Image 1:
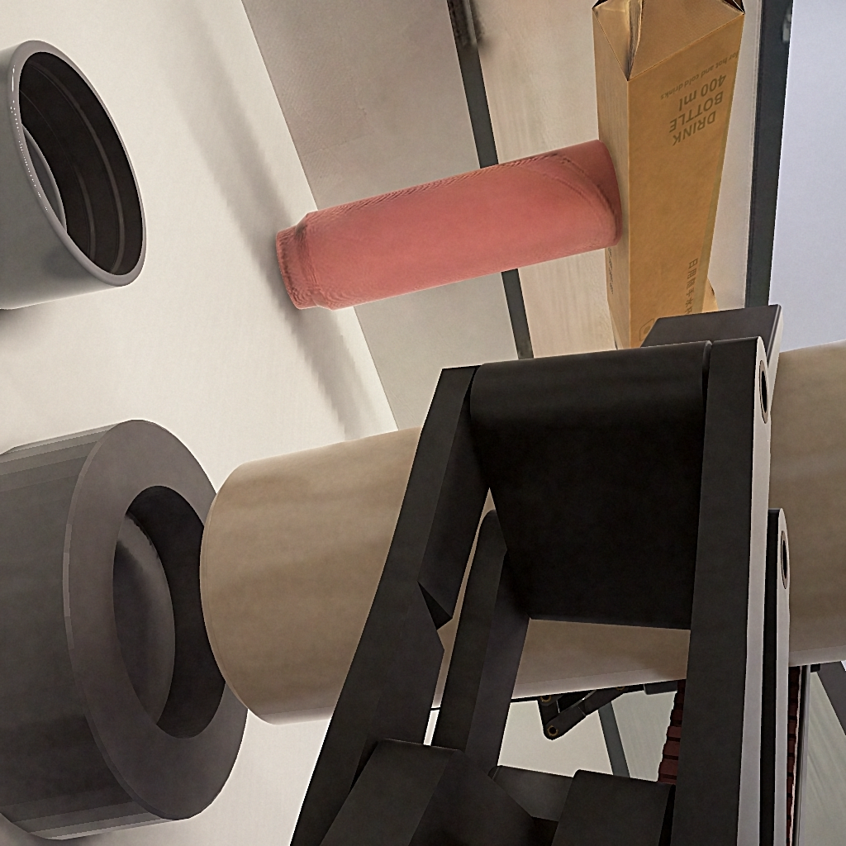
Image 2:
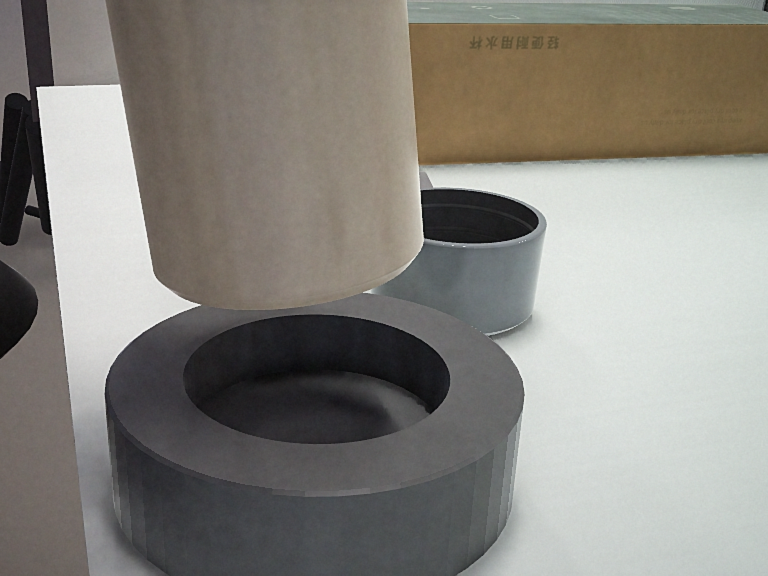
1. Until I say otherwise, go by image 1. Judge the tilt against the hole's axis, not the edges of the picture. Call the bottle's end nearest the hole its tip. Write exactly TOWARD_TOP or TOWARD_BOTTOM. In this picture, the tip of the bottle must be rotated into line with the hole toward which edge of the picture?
TOWARD_BOTTOM

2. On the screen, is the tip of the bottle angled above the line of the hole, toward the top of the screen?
Yes

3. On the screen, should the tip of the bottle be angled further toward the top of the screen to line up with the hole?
No

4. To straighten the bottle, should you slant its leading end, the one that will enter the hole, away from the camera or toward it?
toward

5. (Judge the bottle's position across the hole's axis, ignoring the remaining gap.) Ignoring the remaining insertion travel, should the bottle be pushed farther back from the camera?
Yes.
